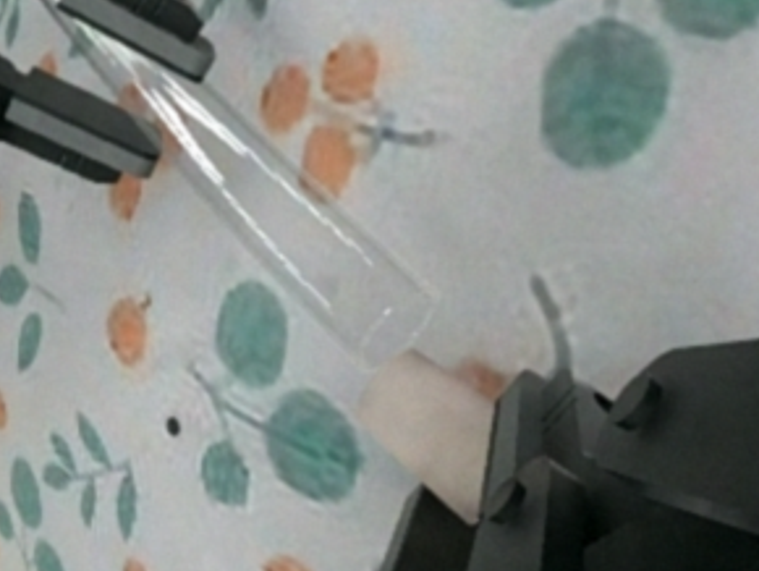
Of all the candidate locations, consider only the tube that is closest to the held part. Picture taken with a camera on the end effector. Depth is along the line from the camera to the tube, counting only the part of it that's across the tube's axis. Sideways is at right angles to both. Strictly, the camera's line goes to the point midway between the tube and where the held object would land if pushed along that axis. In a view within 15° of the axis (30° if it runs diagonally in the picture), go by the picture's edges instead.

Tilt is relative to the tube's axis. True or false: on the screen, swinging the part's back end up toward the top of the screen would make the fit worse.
True

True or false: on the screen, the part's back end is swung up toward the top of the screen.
True

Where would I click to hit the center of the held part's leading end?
(385, 383)

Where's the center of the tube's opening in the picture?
(400, 331)

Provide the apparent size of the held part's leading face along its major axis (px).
92 px

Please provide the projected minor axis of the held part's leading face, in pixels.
28 px

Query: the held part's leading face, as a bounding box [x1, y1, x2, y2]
[353, 346, 415, 419]

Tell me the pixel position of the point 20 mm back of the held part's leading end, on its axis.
(475, 455)

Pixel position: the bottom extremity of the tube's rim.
(365, 366)

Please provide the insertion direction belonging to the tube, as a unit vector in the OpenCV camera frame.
[-0.71, -0.59, 0.38]

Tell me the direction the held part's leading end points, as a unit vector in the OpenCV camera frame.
[-0.77, -0.53, 0.36]

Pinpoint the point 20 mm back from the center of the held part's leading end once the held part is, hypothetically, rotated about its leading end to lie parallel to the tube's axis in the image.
(468, 463)

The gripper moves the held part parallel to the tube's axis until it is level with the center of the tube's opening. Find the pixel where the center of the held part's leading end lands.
(367, 366)
